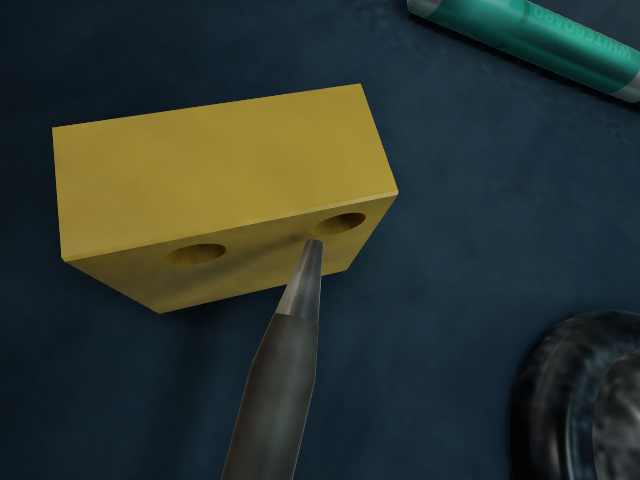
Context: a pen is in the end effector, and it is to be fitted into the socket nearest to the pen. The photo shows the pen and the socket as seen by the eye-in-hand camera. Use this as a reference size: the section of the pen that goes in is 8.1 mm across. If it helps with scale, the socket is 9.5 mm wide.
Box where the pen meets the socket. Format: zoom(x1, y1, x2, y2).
zoom(220, 170, 480, 430)
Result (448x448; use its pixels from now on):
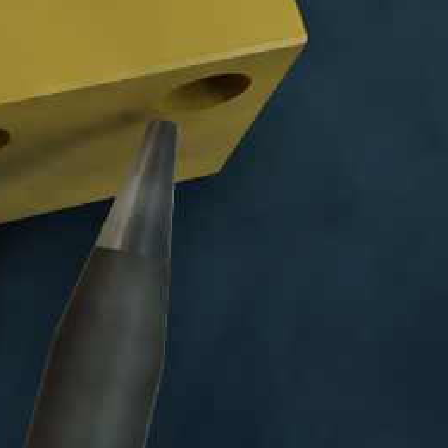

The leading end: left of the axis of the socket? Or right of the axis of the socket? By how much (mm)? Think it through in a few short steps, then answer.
Leading end at (164, 124), socket at (204, 94)
Gap along the axis ≈ 2.0 mm
Pushed straight in, it lands at (158, 105)
Its miss has a component of 46.7 px left
Scale that way ≈ 10.3 px/mm
Offset = 46.7 / 10.3 = 4.5 mm
=> 4.5 mm left

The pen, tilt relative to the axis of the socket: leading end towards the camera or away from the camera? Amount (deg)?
5 degrees away

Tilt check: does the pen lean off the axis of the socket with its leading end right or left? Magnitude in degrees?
27 degrees right

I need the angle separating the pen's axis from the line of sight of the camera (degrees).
72

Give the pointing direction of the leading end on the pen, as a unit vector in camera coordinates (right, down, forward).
[0.22, -0.92, 0.32]
